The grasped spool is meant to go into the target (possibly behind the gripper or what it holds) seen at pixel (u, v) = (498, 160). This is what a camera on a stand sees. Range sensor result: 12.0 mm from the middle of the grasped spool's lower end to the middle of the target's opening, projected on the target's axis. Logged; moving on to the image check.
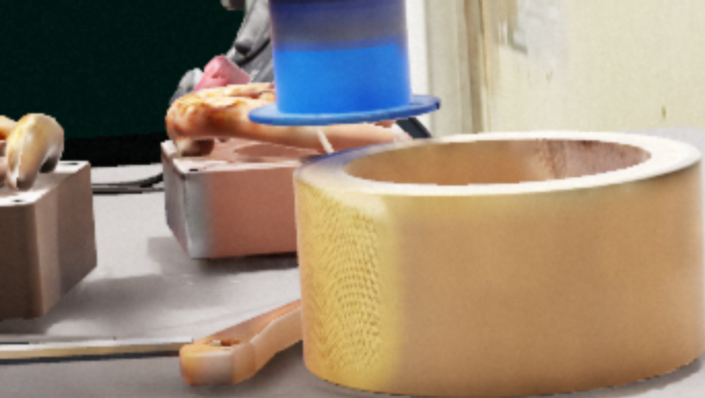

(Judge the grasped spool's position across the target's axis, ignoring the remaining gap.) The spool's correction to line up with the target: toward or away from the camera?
Toward

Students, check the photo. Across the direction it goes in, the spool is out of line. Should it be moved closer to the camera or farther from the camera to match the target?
Closer

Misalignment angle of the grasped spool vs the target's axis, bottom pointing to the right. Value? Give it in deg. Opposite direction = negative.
1

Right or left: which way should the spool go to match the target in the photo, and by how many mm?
Right, 39 mm

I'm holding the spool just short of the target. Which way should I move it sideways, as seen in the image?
Right.
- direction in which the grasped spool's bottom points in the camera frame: [0.06, 0.98, 0.21]
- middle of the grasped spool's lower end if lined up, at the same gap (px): (496, 113)
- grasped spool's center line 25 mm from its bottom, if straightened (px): (340, 16)
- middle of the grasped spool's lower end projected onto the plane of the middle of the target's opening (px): (347, 159)
